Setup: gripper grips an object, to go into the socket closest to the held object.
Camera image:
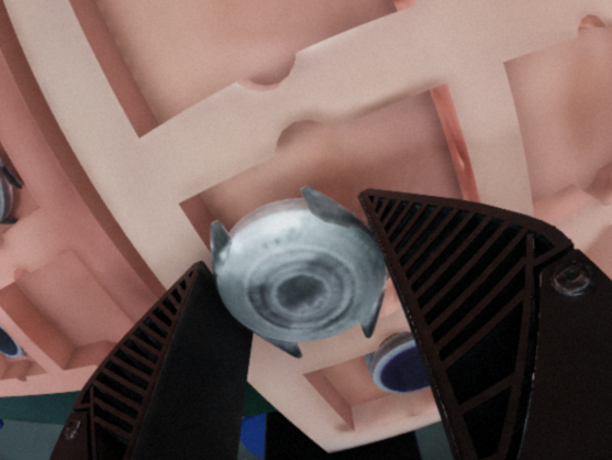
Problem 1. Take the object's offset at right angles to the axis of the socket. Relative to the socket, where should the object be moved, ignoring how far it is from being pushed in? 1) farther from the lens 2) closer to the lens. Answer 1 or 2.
2
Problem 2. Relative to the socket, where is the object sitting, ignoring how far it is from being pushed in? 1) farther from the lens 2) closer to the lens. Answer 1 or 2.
1
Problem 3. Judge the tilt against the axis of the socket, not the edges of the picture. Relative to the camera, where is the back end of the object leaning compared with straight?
Away from the camera
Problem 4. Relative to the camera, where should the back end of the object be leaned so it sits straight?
Toward the camera
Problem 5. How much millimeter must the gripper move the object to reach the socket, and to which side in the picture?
15 mm to the right
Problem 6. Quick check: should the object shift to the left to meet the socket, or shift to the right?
It should shift to the right.
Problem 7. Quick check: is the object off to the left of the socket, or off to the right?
It's off to the left.
